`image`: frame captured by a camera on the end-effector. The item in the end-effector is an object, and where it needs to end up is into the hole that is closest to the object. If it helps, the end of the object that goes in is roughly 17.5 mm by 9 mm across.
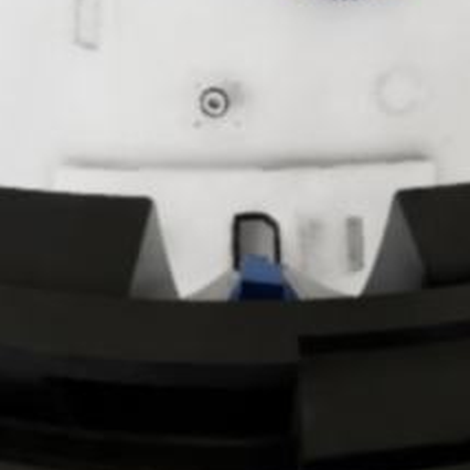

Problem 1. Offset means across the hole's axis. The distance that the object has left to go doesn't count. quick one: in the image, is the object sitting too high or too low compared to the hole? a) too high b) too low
b
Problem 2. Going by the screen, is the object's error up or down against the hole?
The error is down on the screen.
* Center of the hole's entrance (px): x=257, y=249
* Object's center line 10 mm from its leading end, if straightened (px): x=258, y=293
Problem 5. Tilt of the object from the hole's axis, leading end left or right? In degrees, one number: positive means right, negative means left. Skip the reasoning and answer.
-0.9
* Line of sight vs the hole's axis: 10.7 deg
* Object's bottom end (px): x=258, y=284
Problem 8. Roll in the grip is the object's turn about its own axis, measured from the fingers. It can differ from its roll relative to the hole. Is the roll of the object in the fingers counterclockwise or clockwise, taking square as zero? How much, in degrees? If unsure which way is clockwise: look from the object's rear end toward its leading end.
Clockwise, 8.0 deg
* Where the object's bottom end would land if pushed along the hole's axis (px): x=259, y=271
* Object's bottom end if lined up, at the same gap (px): x=257, y=260
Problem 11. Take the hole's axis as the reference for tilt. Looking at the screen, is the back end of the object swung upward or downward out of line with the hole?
downward
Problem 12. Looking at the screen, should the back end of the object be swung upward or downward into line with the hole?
upward
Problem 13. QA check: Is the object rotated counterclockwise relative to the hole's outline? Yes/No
No
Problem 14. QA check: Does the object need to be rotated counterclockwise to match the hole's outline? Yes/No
Yes
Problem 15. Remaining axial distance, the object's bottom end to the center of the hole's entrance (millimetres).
Hard to tell when looking along the axis: roughly 8 to 29 mm. A look from the side would settle it.
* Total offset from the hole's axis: 7 mm
